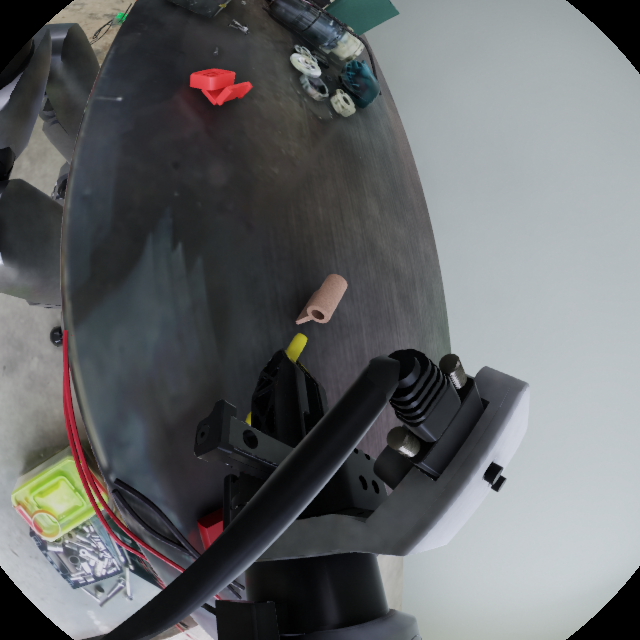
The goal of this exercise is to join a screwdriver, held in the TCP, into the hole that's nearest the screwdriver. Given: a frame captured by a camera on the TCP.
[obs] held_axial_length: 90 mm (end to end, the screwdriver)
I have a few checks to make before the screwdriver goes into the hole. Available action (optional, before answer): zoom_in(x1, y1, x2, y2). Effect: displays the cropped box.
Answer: zoom_in(250, 270, 350, 370)
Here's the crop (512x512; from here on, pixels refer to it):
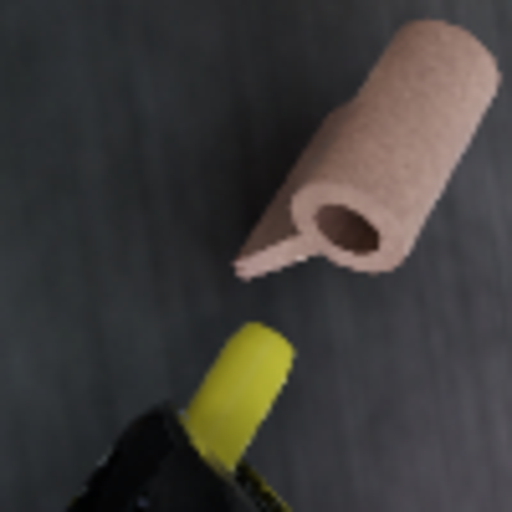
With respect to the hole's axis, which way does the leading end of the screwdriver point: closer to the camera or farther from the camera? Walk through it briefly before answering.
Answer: If it were straight, the screwdriver would be seen about 62° from end-on
It's seen about 72° from end-on
Its rear end leans 72 - 62 = 10° farther from the camera, so its leading end points closer to the camera
Final answer: closer
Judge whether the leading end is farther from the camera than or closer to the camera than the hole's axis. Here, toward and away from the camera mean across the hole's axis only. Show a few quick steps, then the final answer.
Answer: Leading end at [269, 339], hole at [347, 229]
Gap along the axis ≈ 21.1 mm
Pushed straight in, it lands at [343, 214]
Its miss has a component of 11.4 px closer to the camera
Scale that way ≈ 4.33 px/mm
Offset = 11.4 / 4.33 = 2.6 mm
Final answer: closer
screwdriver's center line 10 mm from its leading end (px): [228, 408]
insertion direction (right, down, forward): [0.42, -0.73, 0.55]
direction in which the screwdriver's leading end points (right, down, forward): [0.47, -0.80, 0.38]
